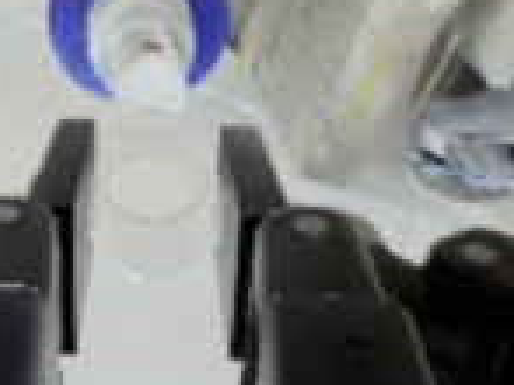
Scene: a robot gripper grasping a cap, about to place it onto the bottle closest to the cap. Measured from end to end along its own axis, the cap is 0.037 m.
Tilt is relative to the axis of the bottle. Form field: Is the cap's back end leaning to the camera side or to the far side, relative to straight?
The back end leans 15° to the camera side.
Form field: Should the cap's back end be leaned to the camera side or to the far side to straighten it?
The back end should be leaned 15° to the far side.
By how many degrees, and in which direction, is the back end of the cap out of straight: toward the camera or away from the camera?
15°, toward the camera
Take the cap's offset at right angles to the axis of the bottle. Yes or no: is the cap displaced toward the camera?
No
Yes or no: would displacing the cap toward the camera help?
Yes
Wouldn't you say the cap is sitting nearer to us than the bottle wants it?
No
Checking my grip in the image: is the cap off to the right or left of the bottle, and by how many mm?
Left, 1.3 mm
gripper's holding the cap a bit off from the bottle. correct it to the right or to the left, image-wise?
to the right
